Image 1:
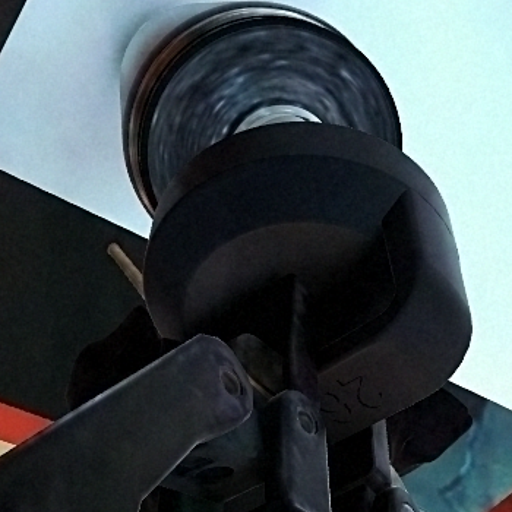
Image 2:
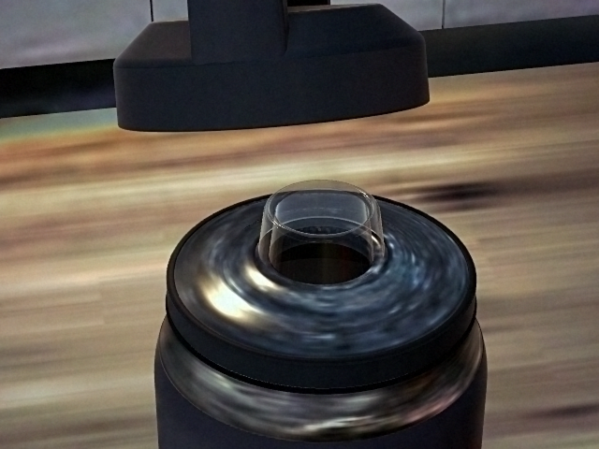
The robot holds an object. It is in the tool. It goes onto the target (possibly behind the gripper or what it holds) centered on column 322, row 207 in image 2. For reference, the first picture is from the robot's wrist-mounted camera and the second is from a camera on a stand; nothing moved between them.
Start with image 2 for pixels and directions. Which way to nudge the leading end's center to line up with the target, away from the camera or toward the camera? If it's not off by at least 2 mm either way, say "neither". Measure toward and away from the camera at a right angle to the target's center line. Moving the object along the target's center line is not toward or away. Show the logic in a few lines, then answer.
Image 2: leading end at [274, 113], target at [322, 207]
Image 1: leading end at [303, 254], target at [290, 169]
Let g be the gap along the axis, d the offset away from image 2's camera, and s the offset to the right in image 2
s ≈ -11.6 mm
In image 2 it looks 22.7 mm out along the axis: 0.85 g + 0.53 d + 0.01 s = 22.7
In image 1 it looks 13.5 mm across the axis (down is positive): 1.0 d + 0.04 s = 13.5
Solving: g = 18.1 mm, d = 14.0 mm
=> toward
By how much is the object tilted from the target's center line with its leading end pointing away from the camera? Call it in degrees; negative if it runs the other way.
-23
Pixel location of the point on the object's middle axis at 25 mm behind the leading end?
[265, 9]
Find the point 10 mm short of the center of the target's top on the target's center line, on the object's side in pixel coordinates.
[322, 171]
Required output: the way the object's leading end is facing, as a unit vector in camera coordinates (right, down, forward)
[0.08, 0.98, 0.16]
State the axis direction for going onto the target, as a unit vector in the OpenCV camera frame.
[0.00, 0.84, 0.54]
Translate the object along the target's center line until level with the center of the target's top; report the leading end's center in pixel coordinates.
[274, 177]
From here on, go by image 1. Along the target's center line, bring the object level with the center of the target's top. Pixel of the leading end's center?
[288, 234]
